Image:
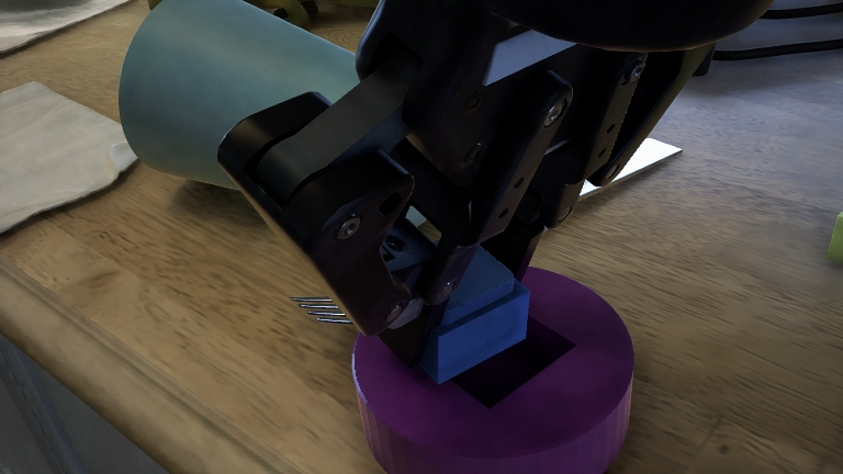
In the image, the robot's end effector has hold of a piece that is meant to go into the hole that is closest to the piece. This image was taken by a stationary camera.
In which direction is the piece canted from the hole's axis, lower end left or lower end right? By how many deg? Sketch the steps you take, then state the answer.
Lower end at (450, 329)
10 mm back along its center line: (451, 304)
If it were straight, that would be at (448, 303)
The difference has a component of 2.4 px right
At about 3.39 px/mm, that's 2.4 / 3.39 = 0.7 mm
Its tail end leans asin(0.7 / 10) = 4° that way, so its lower end points left
Final answer: left, 4 degrees

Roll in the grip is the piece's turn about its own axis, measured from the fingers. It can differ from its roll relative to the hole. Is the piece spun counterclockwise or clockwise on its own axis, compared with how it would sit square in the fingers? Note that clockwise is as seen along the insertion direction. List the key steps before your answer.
Across its lower end, its midline runs from (406, 351) to (492, 307)
Square in the fingers, that would run from (411, 356) to (487, 303)
So it's rolled about 9° clockwise
Final answer: clockwise

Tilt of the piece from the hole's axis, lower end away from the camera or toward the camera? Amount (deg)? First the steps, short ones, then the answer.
Lower end at (450, 329)
10 mm back along its center line: (451, 304)
If it were straight, that would be at (448, 303)
The difference has a component of 1.5 px toward the camera
At about 2.17 px/mm, that's 1.5 / 2.17 = 0.7 mm
Its tail end leans asin(0.7 / 10) = 4° that way, so its lower end points away from the camera
Final answer: away, 4 degrees

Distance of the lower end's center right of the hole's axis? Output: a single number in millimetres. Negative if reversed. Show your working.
Lower end at (450, 329), hole at (490, 345)
Gap along the axis ≈ 4.4 mm
Pushed straight in, it lands at (451, 339)
Its miss has a component of 38.0 px left
Scale that way ≈ 3.3 px/mm
Offset = 38.0 / 3.3 = 11.5 mm
Final answer: -11.5

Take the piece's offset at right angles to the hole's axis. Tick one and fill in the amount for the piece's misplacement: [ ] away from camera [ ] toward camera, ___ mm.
Away from camera, 3.7 mm

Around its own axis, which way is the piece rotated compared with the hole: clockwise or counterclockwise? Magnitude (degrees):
clockwise, 6 degrees
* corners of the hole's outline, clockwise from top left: (405, 346), (490, 292), (576, 345), (489, 409)
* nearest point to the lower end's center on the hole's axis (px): (489, 334)
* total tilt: 6 degrees
